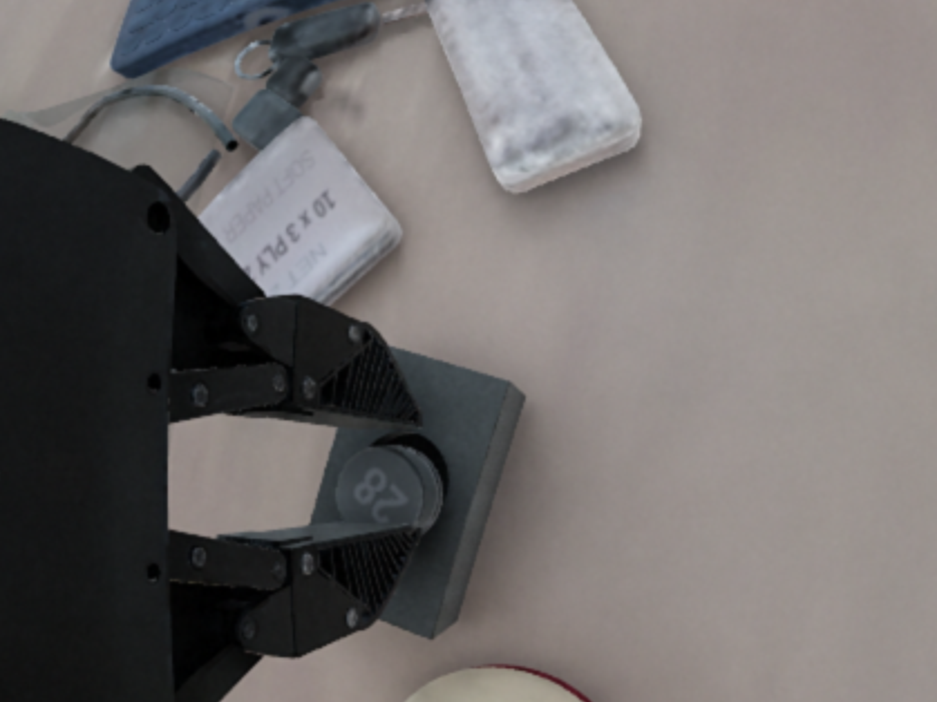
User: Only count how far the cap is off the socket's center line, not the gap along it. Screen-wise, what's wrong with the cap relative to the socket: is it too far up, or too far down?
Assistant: It's too far down on the screen.
